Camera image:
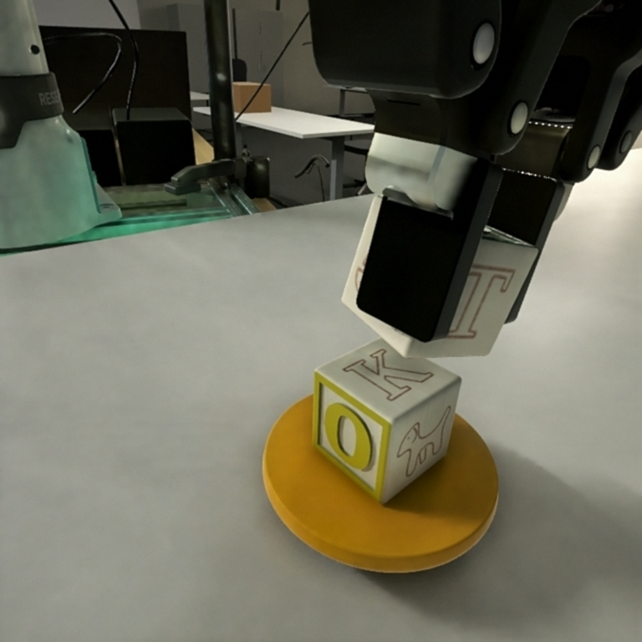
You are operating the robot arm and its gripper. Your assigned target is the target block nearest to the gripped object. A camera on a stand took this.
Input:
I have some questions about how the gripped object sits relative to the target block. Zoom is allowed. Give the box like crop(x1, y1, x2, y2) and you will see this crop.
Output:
crop(210, 220, 510, 520)
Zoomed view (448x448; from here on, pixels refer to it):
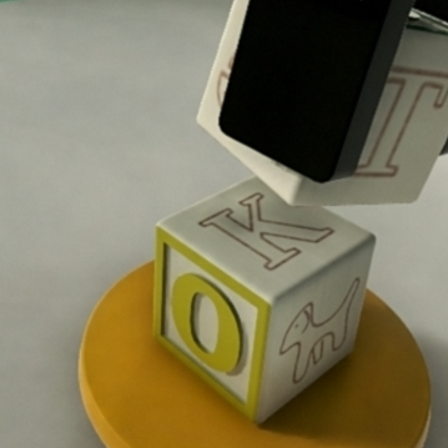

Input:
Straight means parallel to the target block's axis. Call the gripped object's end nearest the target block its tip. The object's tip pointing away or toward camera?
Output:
toward

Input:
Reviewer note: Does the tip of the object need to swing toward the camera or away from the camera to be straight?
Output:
The tip needs to swing 8° away from the camera.

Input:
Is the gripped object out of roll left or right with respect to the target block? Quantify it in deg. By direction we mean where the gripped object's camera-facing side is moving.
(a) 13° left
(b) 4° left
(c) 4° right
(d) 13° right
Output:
a

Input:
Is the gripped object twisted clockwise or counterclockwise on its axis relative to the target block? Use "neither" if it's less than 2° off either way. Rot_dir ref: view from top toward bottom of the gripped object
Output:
Clockwise

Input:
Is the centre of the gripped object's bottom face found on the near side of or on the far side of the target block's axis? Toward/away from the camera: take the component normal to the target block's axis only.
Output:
Far side

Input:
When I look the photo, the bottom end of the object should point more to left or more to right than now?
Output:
right

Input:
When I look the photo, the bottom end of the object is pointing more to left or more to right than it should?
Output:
left
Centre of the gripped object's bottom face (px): (302, 163)
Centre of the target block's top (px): (266, 227)
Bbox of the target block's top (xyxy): [152, 169, 380, 304]
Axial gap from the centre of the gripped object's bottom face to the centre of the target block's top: 13.7 mm
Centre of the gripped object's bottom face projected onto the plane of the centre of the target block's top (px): (293, 225)
